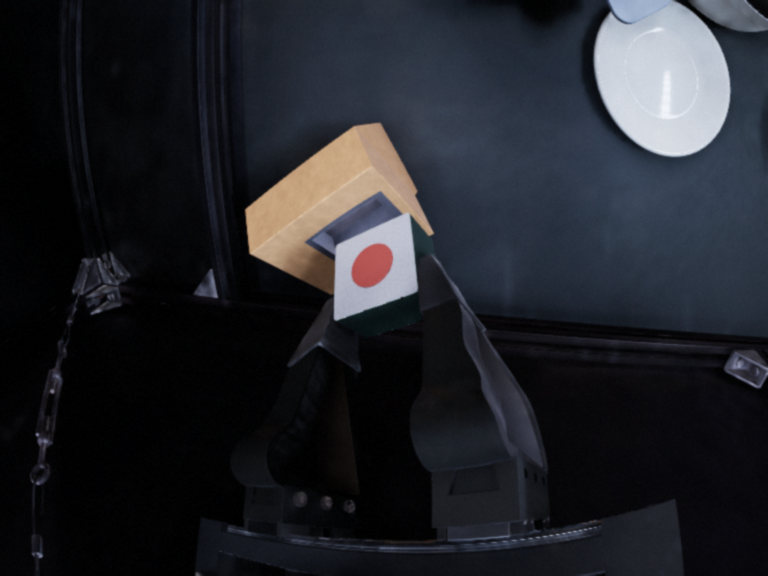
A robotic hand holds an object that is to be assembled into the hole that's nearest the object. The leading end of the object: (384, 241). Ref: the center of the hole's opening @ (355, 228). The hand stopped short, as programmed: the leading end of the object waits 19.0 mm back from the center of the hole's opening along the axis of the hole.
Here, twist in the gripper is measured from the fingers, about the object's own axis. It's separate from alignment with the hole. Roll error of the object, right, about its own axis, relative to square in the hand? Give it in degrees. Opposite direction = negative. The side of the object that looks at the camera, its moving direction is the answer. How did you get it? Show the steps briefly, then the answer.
Across its leading end, its midline runs from (349, 256) to (421, 225)
Square in the fingers, that would run from (349, 256) to (421, 225)
So it's rolled about 0°
Answer: 0
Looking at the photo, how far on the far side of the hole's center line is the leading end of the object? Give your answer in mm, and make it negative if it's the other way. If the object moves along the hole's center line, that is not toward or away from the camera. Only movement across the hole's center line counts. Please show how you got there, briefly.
Leading end at (384, 241), hole at (355, 228)
Gap along the axis ≈ 19.0 mm
Pushed straight in, it lands at (371, 209)
Its miss has a component of 12.8 px closer to the camera
Scale that way ≈ 1.39 px/mm
Offset = 12.8 / 1.39 = 9.2 mm
Answer: -9.2
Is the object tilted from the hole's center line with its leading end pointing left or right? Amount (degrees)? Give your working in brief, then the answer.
Leading end at (384, 241)
30 mm back along its center line: (388, 303)
If it were straight, that would be at (407, 301)
The difference has a component of 18.8 px left
At about 2.64 px/mm, that's 18.8 / 2.64 = 7.1 mm
Its rear end leans asin(7.1 / 30) = 14° that way, so its leading end points right
Answer: right, 14 degrees
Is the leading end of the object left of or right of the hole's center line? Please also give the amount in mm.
right, 10.0 mm
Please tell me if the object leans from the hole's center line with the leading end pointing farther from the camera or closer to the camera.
farther
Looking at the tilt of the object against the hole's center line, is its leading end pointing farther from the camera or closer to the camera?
farther
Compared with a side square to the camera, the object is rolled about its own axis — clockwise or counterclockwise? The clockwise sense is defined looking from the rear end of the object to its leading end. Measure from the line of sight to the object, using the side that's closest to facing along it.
counterclockwise
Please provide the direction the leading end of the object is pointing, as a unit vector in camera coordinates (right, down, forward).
[-0.05, -0.85, 0.52]
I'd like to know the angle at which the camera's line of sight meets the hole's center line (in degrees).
51 degrees
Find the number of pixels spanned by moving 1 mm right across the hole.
2.1
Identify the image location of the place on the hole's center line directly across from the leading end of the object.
(366, 260)
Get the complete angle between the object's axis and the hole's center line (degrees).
14 degrees
